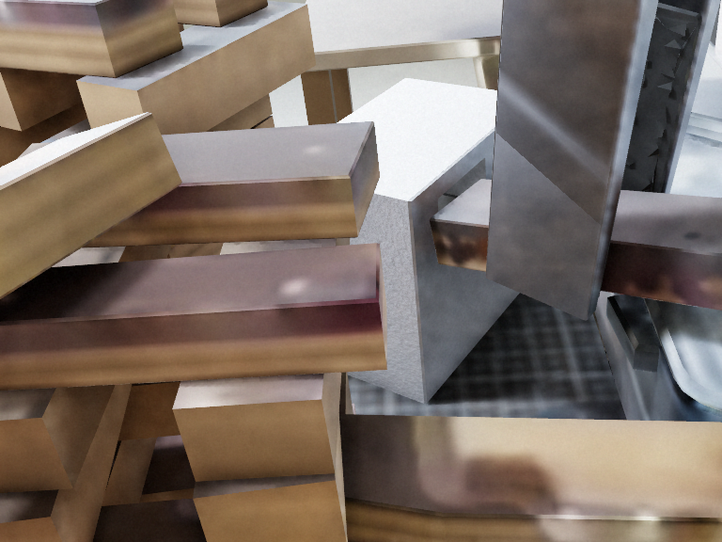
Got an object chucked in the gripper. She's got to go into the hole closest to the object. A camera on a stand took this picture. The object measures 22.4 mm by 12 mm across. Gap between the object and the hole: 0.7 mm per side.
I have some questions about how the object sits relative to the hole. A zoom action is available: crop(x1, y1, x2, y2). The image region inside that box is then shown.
crop(282, 50, 722, 490)
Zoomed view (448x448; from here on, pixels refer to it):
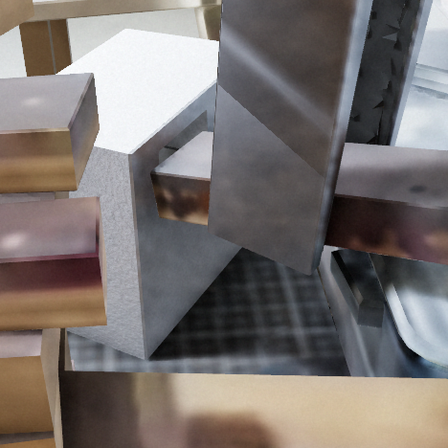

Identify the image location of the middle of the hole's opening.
[184, 154]

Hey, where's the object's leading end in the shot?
[180, 173]

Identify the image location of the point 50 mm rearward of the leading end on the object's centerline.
[392, 199]

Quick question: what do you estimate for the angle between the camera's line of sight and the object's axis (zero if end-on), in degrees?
56 deg

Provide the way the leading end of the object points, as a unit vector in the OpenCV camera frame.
[-0.75, -0.14, 0.65]

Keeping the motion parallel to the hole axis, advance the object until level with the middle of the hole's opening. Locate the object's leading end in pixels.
[169, 171]

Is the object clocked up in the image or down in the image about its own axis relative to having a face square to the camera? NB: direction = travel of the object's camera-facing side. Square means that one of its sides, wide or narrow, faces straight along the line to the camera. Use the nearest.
down

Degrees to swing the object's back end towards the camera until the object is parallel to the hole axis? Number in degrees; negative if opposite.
-9

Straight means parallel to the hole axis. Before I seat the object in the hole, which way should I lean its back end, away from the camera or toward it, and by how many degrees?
Away from the camera, by 9 degrees.

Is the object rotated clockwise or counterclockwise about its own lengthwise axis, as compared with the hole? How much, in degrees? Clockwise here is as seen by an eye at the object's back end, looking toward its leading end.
clockwise, 1 deg

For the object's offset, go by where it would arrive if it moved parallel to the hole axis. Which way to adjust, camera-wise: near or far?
Far.

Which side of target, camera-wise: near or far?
Near.

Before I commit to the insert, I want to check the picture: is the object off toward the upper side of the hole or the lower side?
It's off toward the lower side in the picture.

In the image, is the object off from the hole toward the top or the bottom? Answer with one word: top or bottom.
bottom
